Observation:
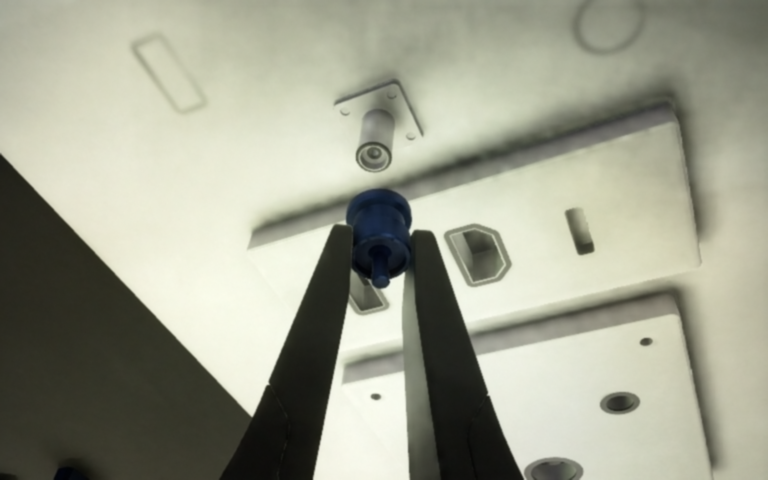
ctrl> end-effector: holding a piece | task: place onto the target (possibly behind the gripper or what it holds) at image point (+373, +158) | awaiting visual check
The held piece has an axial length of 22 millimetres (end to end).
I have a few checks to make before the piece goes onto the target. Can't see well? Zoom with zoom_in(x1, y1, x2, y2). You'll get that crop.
zoom_in(260, 110, 500, 350)
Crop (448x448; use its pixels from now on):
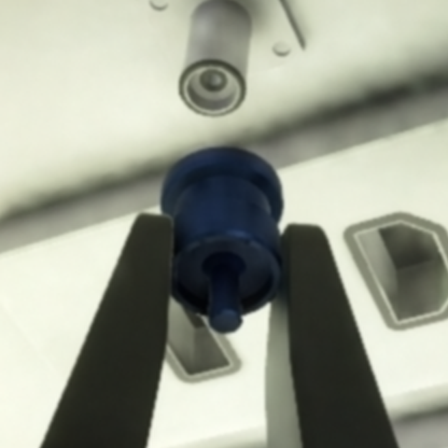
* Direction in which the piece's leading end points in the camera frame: [-0.02, -0.66, 0.75]
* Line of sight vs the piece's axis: 39°
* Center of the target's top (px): (212, 90)
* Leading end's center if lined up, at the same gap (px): (203, 152)
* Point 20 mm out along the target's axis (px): (197, 192)
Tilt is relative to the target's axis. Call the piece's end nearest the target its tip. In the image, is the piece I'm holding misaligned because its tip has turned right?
No
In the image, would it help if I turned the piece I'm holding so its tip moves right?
Yes
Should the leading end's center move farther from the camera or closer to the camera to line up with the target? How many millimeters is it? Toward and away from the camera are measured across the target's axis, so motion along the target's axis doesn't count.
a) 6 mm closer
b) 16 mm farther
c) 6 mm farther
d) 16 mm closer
a
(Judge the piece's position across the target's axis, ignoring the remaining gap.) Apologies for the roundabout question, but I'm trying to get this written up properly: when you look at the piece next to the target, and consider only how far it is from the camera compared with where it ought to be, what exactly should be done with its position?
Move it closer to the camera
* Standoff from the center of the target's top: 13 mm
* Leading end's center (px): (221, 192)
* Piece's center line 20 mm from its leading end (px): (225, 311)
